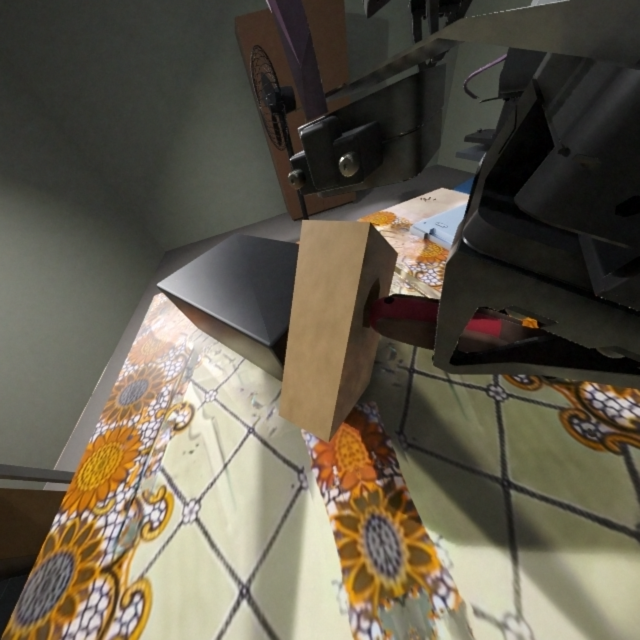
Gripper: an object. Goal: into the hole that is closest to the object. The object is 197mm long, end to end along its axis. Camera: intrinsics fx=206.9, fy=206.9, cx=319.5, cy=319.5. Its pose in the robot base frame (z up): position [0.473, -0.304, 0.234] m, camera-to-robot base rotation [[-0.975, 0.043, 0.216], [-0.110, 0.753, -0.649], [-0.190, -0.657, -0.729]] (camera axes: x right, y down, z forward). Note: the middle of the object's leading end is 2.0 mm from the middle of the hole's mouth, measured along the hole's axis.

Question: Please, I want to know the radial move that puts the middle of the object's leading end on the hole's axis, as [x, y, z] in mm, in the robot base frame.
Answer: [-1.4, -3.5, 3.5]
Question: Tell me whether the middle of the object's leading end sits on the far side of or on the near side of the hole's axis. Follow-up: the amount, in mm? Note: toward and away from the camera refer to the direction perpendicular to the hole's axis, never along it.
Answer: Hard to tell from this view: probably between 3 mm to the near side and 9 mm to the far side. A closer look or another angle would help.
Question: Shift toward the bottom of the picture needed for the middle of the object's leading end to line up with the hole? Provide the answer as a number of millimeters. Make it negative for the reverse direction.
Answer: -5
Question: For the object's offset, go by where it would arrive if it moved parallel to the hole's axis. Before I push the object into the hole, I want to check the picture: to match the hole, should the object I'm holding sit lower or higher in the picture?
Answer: higher
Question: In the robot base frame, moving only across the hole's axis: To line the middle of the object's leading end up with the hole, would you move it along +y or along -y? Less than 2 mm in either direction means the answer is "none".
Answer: -y
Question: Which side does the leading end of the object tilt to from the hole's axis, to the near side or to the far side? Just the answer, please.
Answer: Far side
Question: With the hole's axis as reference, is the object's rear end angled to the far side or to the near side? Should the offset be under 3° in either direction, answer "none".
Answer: Near side
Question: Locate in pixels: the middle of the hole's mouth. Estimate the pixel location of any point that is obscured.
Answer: (371, 304)
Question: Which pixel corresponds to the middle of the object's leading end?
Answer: (373, 313)
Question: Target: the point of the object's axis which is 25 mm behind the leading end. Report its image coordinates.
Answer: (413, 321)
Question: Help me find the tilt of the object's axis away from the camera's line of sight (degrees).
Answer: 72
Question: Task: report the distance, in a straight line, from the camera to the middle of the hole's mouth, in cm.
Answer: 14.1 cm
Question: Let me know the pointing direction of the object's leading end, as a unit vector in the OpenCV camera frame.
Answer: [-0.82, -0.21, 0.53]
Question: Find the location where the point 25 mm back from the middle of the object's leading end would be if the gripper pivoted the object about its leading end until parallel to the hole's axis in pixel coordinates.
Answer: (413, 322)
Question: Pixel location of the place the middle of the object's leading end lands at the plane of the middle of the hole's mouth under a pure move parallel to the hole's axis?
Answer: (370, 312)
